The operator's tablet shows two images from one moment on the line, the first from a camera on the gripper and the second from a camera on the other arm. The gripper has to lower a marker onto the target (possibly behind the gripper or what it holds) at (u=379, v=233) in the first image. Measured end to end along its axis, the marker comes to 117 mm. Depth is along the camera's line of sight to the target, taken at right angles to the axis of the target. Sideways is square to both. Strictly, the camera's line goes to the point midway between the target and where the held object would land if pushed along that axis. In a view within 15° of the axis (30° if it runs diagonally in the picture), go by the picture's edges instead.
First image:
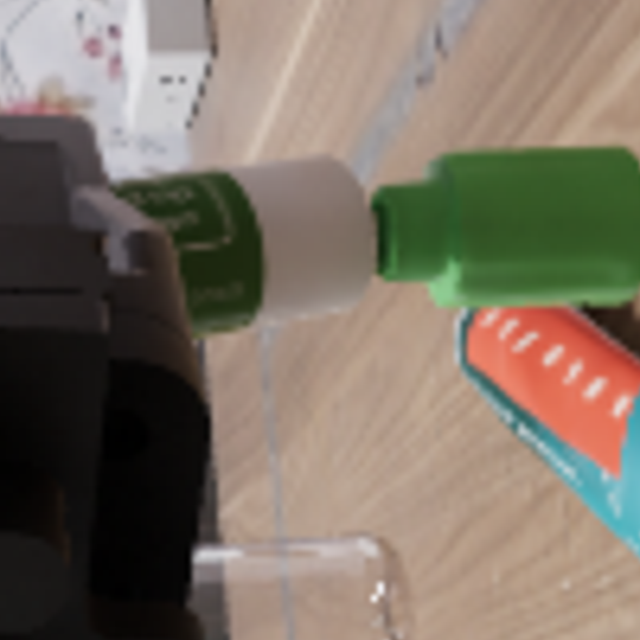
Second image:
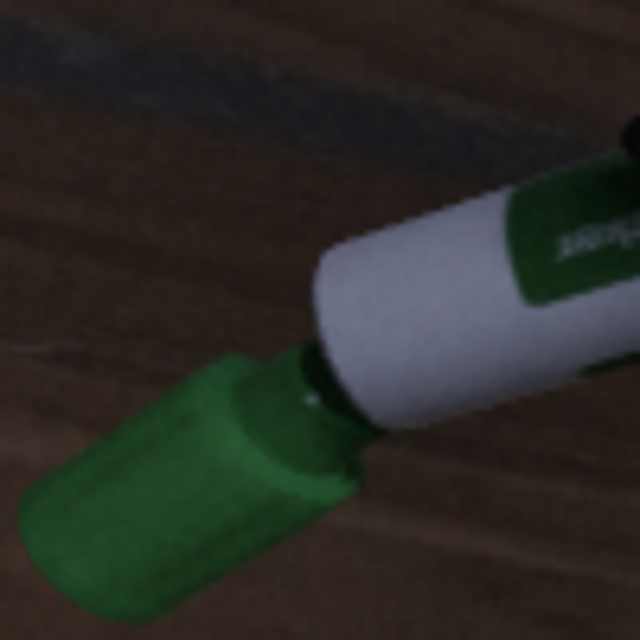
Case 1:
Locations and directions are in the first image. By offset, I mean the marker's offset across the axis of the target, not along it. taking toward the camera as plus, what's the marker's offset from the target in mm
-3 mm
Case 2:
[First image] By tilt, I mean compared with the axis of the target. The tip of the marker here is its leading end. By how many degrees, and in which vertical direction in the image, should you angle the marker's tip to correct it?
6.0° down
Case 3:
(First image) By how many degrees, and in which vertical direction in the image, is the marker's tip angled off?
6.0° up
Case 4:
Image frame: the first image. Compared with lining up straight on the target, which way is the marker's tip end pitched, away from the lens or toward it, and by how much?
Away from the lens, 19.8°
